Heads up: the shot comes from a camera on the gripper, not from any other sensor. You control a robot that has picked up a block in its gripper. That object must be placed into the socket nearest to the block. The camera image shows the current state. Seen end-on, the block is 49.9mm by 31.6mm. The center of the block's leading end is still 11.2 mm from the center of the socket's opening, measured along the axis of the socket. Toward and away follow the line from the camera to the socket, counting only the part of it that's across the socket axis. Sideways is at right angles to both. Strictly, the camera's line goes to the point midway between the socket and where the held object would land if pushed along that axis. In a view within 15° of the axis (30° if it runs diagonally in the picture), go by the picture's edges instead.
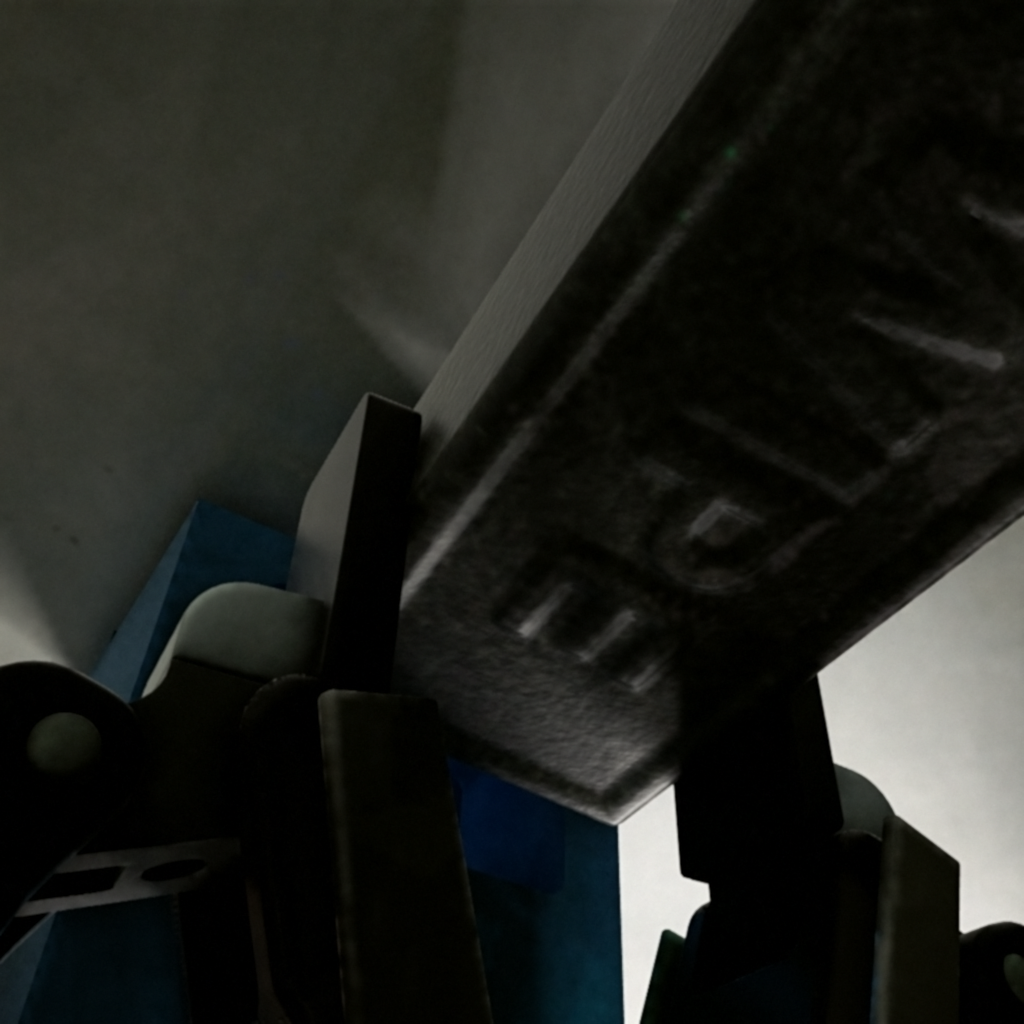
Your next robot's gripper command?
Swing the block's tail end 3.5 degrees toward the bottom of the picture, pivoting on its leading end. Roll it 5.7 degrees anticlockwise, as seen from its tail end. Move the block 1.0 mm toward the bottom of the picture and 5.7 mm nearer to the camera. Then guide it straight in.
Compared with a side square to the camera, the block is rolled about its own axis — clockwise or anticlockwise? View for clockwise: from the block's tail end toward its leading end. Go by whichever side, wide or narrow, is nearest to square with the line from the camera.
anticlockwise
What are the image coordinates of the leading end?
(472, 673)
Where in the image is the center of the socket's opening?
(415, 736)
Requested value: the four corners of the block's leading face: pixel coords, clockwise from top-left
(339, 523), (624, 658), (615, 835), (280, 693)
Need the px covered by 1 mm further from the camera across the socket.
5.5
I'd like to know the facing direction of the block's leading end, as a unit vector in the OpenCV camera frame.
[-0.49, 0.61, 0.63]
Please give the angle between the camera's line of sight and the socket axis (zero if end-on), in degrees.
39.6
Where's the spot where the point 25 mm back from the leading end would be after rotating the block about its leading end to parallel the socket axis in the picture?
(575, 579)
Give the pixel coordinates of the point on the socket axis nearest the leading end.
(455, 699)
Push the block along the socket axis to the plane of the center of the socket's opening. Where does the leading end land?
(433, 710)
